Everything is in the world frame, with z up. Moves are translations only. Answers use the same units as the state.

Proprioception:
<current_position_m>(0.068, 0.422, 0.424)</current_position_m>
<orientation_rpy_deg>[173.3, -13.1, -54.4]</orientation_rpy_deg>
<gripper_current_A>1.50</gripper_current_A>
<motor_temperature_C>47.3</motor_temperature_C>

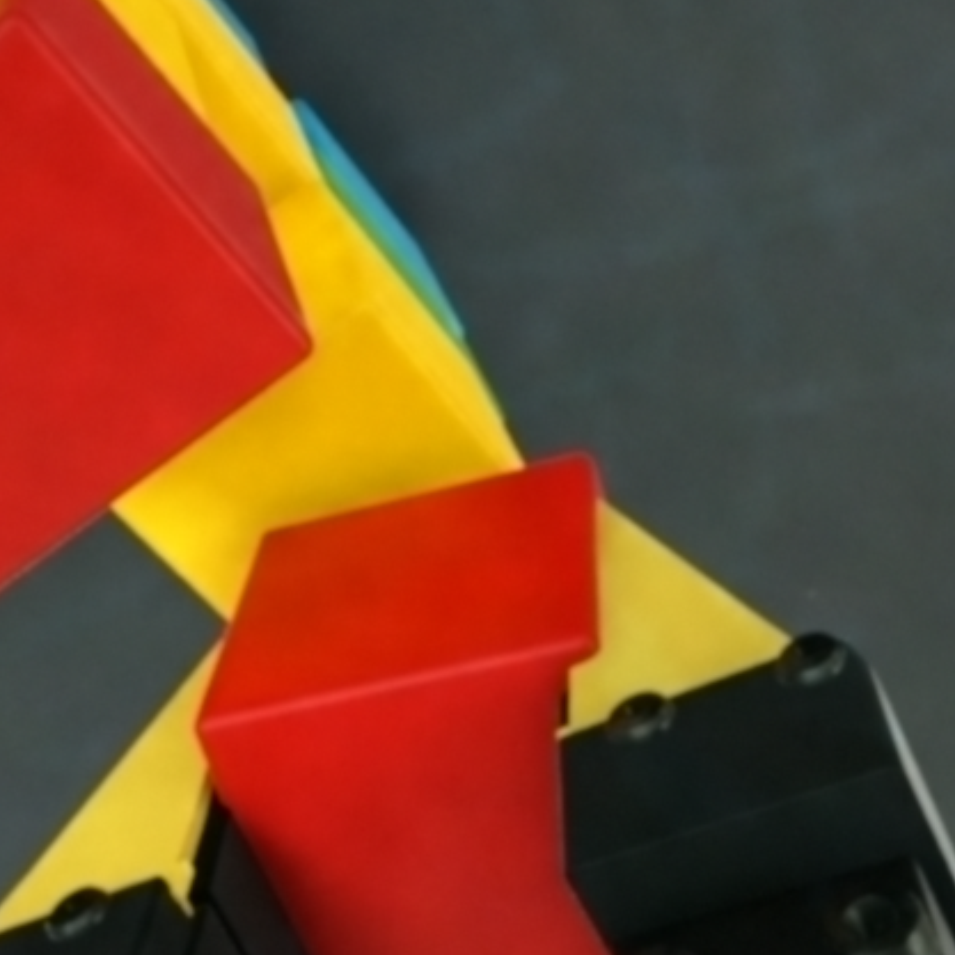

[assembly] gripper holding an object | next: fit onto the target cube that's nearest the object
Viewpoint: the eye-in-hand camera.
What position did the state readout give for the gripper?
(0.068, 0.422, 0.424)
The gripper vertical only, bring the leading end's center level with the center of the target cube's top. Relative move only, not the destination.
(0.000, 0.000, -0.011)
